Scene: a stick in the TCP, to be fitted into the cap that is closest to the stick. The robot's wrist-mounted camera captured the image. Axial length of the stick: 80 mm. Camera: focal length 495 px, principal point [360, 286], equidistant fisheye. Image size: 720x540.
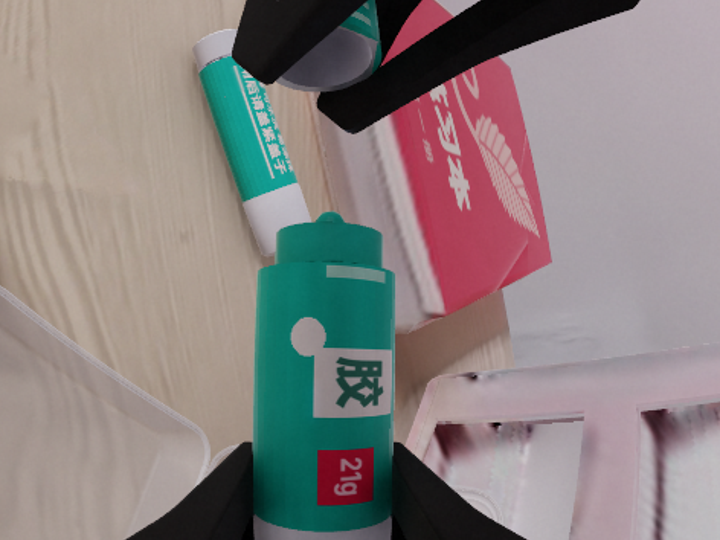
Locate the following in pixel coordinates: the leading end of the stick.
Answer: [330, 211]
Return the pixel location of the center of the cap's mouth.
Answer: [321, 59]
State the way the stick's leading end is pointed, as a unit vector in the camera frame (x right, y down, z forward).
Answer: [0.01, -0.99, 0.15]
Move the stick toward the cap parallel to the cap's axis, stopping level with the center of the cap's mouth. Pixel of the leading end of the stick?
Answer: [321, 66]
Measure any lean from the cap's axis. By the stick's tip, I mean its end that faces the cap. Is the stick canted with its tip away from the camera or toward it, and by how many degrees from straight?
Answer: Tip toward the camera, 3°
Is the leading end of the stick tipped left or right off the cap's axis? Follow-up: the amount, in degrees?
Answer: 5° right
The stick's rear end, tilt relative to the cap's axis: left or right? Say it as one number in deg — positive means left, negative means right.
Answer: 5
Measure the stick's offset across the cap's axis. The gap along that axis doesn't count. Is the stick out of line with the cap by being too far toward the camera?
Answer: No
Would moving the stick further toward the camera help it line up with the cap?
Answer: Yes
